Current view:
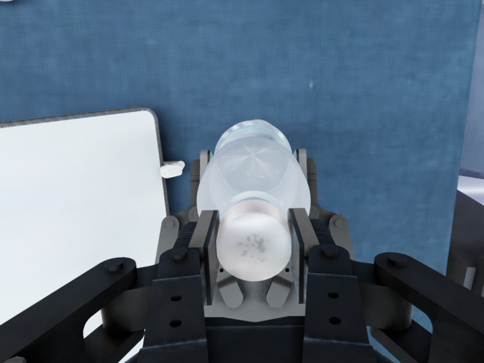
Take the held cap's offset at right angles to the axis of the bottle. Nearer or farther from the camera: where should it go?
farther
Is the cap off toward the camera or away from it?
toward
